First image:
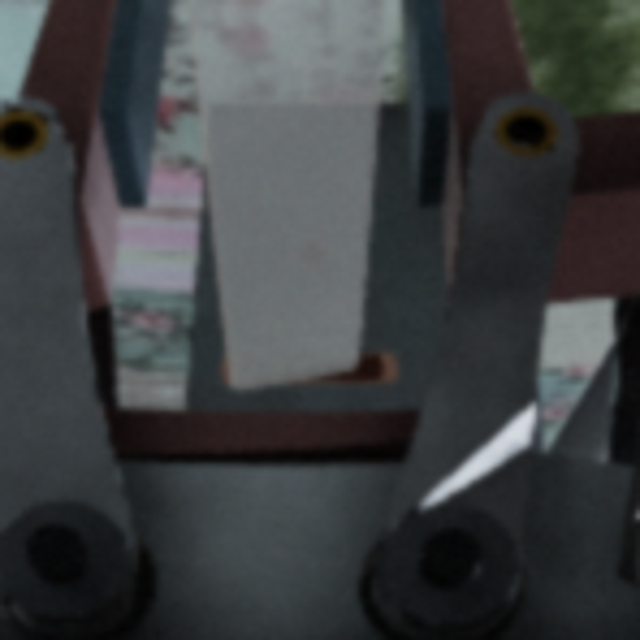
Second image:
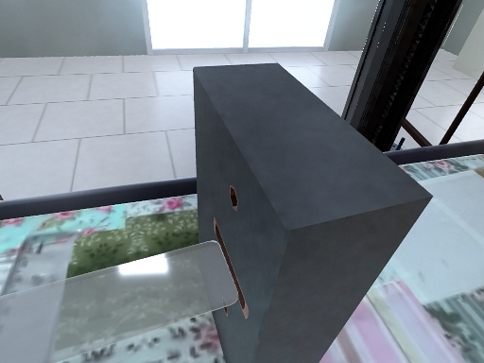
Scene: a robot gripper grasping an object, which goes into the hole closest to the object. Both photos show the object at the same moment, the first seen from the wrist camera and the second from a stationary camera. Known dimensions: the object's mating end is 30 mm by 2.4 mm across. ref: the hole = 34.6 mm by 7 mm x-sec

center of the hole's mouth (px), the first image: [309, 368]
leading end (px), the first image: [294, 378]
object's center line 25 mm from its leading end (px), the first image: [293, 330]
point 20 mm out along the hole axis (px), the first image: [308, 337]
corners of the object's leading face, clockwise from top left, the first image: [232, 384], [353, 362], [356, 370], [234, 392]
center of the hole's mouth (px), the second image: [228, 262]
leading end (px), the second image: [228, 266]
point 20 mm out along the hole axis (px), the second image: [172, 277]
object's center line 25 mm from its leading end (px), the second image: [154, 288]
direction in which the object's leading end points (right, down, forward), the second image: [0.95, -0.21, 0.23]
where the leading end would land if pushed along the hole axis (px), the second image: [231, 265]
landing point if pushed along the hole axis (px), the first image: [294, 379]
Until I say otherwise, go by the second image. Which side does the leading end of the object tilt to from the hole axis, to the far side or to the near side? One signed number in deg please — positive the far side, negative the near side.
-5
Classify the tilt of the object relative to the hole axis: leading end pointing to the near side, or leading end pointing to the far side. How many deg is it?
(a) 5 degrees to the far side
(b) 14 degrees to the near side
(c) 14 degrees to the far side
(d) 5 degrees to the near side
d
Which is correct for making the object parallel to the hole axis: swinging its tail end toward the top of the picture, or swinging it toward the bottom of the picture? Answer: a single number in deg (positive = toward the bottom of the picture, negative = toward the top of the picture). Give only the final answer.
-2
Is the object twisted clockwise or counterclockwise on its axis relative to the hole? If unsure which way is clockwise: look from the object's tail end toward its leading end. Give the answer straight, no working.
counterclockwise
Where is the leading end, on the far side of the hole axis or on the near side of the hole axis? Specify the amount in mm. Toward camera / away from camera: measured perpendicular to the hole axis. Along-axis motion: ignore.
near side, 4 mm
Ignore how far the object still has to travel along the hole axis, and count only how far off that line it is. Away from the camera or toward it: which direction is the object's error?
Toward the camera.
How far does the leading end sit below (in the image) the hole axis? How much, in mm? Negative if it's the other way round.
1
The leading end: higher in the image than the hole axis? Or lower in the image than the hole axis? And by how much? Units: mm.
lower, 1 mm
